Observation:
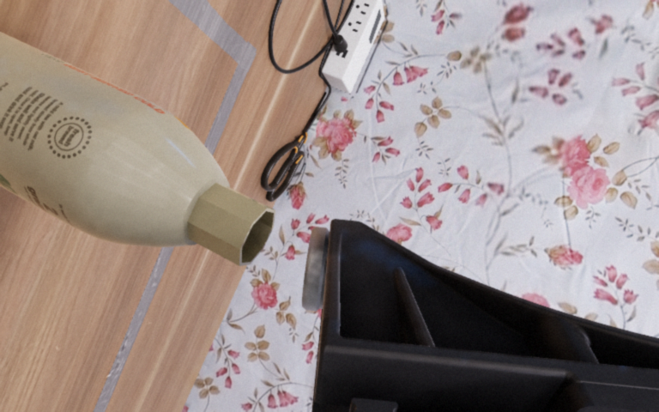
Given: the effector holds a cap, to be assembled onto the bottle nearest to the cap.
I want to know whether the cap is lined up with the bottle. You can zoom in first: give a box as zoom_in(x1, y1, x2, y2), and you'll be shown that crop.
zoom_in(180, 140, 360, 320)
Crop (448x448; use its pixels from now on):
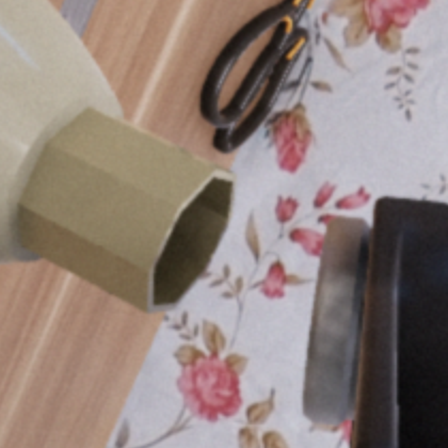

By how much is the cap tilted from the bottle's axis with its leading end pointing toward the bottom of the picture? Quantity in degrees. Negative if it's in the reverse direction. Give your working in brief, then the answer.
Leading end at (316, 316)
10 mm back along its center line: (377, 324)
If it were straight, that would be at (370, 344)
The difference has a component of 21.1 px toward the top of the picture
At about 6.27 px/mm, that's 21.1 / 6.27 = 3.4 mm
Its back end leans asin(3.4 / 10) = 20° that way, so its leading end points toward the bottom of the picture
So: +20

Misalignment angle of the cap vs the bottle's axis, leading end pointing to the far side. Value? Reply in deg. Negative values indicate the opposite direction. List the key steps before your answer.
If it were straight, the cap would be seen about 79° from end-on
It's seen about 87° from end-on
Its back end leans 87 - 79 = 8° to the far side, so its leading end points to the near side
So: -8

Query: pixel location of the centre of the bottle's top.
(193, 242)

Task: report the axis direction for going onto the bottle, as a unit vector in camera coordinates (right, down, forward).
[-0.88, -0.42, 0.21]

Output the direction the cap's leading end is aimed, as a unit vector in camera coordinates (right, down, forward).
[-0.99, -0.12, 0.02]

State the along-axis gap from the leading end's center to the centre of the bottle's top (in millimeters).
24.4

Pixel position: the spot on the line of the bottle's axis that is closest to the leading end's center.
(320, 307)

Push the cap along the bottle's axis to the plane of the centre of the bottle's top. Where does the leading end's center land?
(189, 250)
